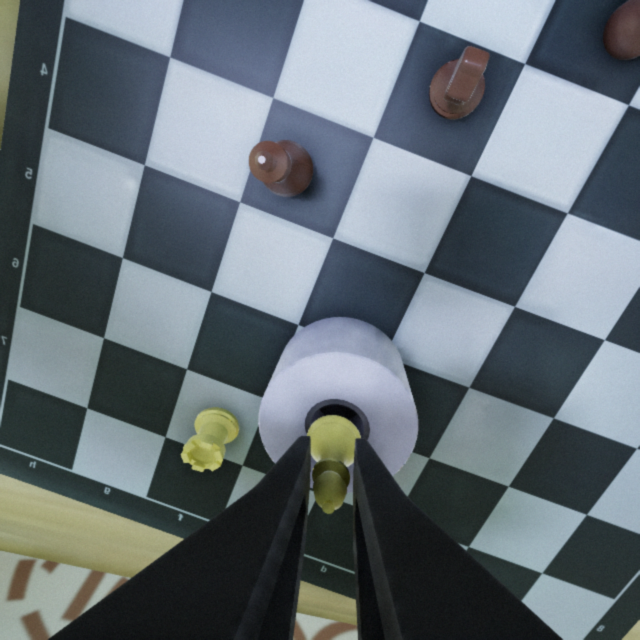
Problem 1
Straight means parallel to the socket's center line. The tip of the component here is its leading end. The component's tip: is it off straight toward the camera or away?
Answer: Away, by 6°.
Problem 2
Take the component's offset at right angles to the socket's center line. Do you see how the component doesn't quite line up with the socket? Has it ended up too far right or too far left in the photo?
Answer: It's ended up too far left.
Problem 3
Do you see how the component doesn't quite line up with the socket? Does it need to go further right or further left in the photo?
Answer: It needs to go further right.
